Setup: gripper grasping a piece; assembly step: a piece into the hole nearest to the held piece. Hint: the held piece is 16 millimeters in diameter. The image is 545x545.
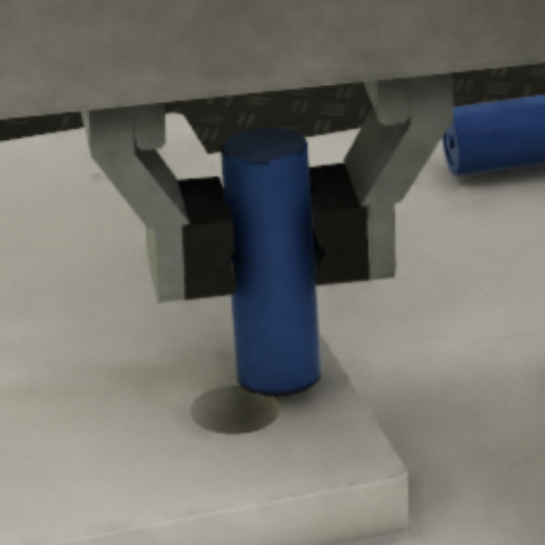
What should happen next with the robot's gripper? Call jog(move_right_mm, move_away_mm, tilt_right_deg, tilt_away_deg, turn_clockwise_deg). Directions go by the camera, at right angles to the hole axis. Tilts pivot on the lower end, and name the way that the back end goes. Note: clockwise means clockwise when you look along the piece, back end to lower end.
jog(-8.5, -8.2, 2, -4, 0)
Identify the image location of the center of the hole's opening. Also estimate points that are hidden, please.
(234, 409)
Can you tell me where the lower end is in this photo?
(279, 377)
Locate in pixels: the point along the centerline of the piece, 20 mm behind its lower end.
(272, 283)
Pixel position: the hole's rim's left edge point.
(189, 410)
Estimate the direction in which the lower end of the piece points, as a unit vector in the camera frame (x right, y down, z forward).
[0.09, 0.91, 0.40]
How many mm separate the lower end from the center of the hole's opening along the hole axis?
1.5 mm
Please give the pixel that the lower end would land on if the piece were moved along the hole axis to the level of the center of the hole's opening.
(279, 384)
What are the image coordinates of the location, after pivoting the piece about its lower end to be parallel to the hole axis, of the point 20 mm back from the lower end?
(276, 286)
